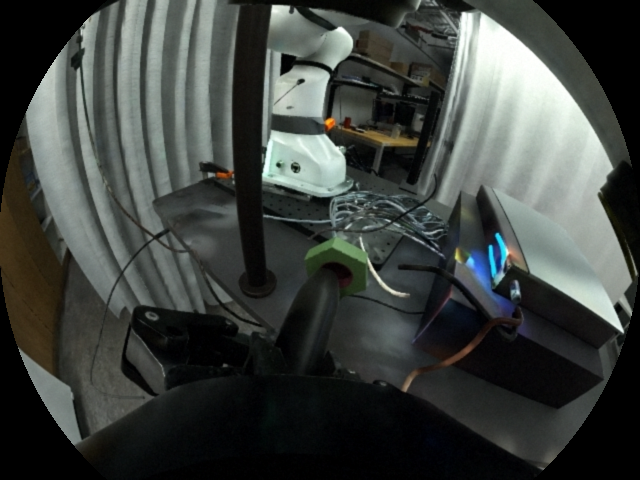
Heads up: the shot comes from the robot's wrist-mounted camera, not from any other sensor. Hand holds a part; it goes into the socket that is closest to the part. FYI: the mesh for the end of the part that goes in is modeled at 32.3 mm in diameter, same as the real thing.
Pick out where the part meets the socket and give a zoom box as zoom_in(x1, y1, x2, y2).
zoom_in(260, 230, 420, 390)
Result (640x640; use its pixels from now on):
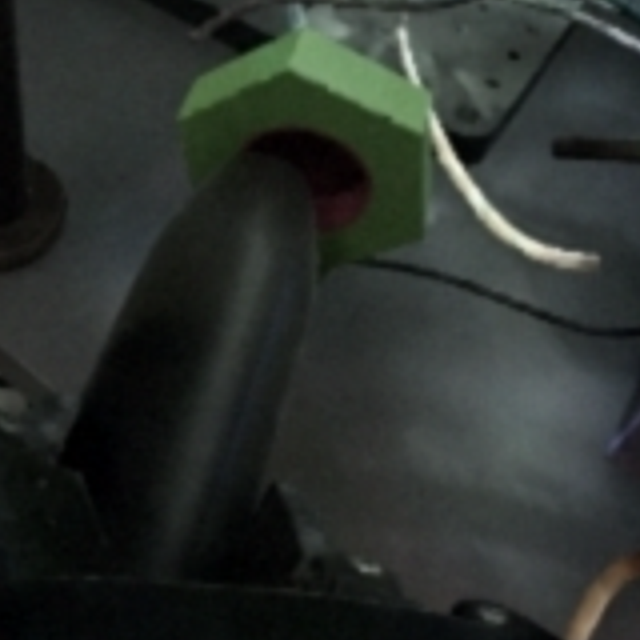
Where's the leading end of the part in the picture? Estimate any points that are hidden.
[263, 189]
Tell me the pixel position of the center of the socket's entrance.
[301, 182]
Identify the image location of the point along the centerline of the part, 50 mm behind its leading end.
[204, 348]
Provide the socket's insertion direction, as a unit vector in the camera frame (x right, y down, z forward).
[0.27, -0.55, 0.79]
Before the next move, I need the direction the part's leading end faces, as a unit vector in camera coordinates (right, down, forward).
[0.26, -0.54, 0.80]
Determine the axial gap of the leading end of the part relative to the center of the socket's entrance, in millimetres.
2.0 mm
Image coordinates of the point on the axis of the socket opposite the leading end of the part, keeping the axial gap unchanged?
[300, 188]
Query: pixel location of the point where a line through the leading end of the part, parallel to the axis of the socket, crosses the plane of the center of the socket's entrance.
[265, 183]
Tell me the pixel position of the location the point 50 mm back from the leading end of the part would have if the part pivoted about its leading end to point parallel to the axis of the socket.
[203, 349]
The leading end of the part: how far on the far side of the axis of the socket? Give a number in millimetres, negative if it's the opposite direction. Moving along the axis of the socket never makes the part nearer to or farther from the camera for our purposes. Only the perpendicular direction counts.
+4.5
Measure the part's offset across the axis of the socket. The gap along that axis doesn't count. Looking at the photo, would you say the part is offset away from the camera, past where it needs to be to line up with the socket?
Yes
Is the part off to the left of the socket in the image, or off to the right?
It's off to the left.
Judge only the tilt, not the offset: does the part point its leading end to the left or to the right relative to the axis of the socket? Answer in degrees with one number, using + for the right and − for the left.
0
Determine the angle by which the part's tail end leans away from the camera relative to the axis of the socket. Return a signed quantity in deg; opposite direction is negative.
-1
